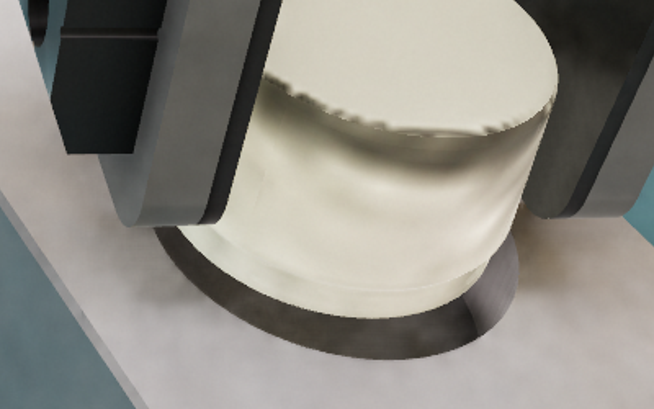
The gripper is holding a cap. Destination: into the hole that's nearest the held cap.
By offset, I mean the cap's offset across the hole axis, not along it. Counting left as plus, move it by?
-1 mm
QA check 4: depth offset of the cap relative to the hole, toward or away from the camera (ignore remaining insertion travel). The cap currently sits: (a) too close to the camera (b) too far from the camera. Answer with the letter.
b
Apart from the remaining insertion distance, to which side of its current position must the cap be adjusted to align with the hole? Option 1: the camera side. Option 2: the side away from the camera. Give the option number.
1
